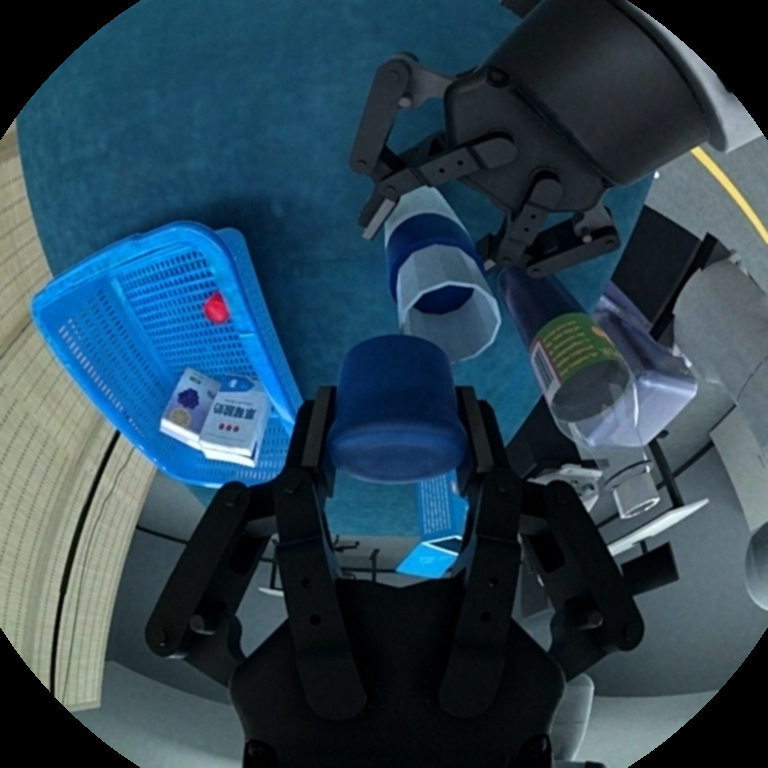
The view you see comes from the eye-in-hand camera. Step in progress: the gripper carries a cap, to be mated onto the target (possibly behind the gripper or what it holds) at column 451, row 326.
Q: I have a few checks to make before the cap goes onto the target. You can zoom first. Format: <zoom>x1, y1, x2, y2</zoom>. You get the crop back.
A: <zoom>230, 210, 550, 530</zoom>
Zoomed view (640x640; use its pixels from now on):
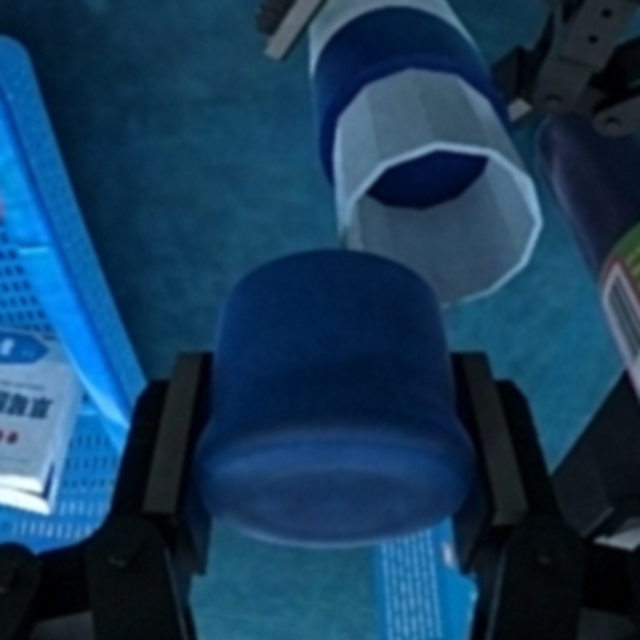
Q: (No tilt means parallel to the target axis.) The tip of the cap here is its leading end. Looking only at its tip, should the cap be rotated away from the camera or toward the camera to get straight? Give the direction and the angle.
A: Away from the camera, 6°
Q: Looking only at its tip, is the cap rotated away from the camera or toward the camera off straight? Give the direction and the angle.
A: Toward the camera, 6°
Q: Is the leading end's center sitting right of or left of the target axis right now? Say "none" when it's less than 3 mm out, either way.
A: Left
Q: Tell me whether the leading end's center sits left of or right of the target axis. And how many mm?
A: Left, 24.3 mm
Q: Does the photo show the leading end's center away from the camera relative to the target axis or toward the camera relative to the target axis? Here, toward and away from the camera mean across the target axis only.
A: Away
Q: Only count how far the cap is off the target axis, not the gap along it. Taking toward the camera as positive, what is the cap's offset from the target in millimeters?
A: -16.0 mm
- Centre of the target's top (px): [442, 233]
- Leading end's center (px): [331, 329]
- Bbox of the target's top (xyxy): [339, 141, 542, 308]
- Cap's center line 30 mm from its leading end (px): [333, 463]
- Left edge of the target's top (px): [339, 247]
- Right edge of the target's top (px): [542, 221]
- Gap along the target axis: 5.8 mm
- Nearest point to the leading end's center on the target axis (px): [447, 252]
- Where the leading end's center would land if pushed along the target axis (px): [330, 310]
